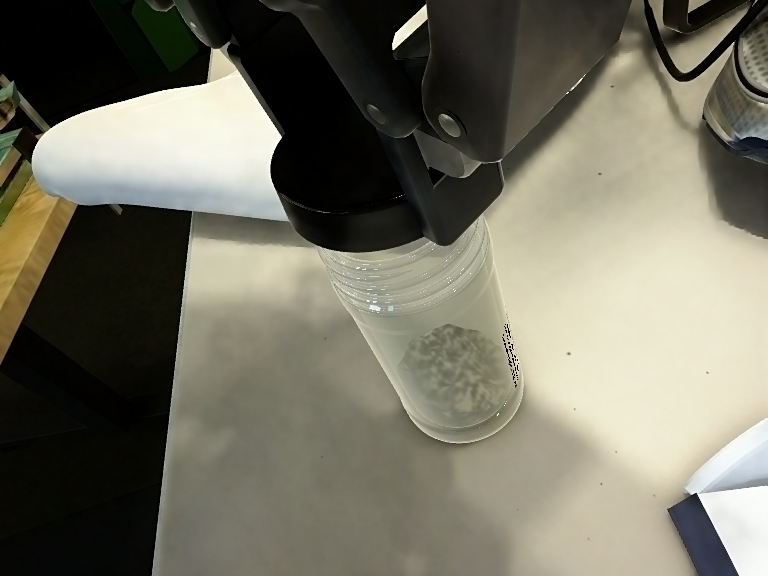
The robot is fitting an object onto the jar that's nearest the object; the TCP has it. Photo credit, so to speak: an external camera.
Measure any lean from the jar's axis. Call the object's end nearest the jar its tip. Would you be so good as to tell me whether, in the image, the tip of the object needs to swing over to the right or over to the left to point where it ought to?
It needs to swing 5° over to the right.

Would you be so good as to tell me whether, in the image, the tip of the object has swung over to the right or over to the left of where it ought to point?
It has swung 5° over to the left.

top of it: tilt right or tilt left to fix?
left
